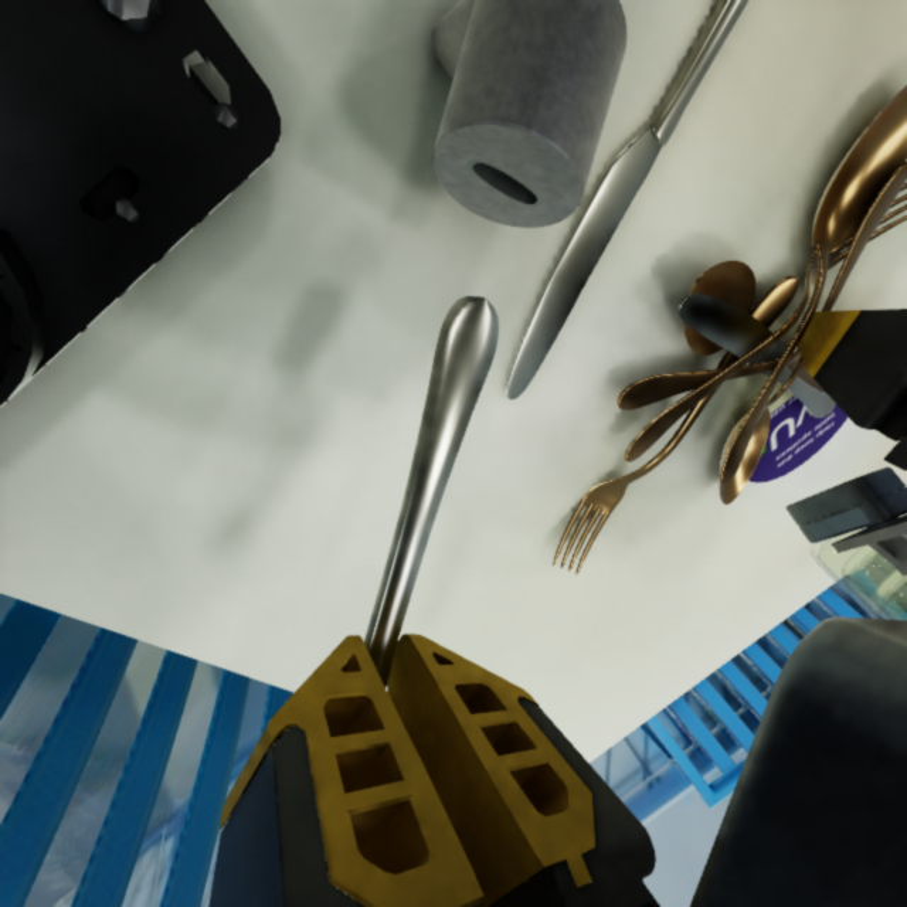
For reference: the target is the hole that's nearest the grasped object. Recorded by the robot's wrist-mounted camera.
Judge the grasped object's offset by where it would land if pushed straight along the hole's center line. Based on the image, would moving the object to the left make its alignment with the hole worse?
No
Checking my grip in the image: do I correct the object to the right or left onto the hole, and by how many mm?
Left, 1.9 mm
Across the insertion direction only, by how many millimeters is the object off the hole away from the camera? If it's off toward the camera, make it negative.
+4.3 mm
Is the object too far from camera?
Yes
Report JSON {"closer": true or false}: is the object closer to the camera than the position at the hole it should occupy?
{"closer": false}
